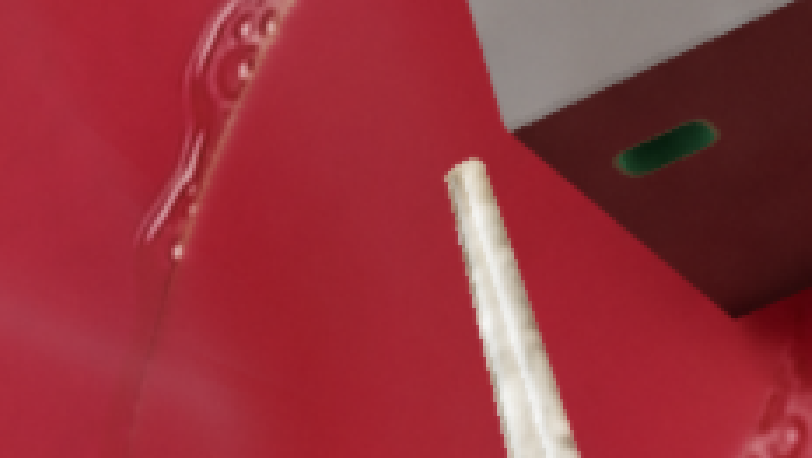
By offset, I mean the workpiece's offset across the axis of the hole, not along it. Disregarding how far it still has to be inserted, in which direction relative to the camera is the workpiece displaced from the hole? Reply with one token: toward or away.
toward

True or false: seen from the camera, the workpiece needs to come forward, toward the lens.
False

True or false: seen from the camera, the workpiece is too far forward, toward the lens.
True

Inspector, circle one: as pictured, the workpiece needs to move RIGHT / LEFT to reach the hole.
Right

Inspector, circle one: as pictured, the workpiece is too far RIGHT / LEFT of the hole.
Left

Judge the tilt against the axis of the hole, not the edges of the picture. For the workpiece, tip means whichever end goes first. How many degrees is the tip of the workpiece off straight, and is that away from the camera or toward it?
8°, away from the camera

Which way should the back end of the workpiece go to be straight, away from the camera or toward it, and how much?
Away from the camera, 8 degrees.

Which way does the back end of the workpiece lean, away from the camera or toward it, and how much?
Toward the camera, 8 degrees.
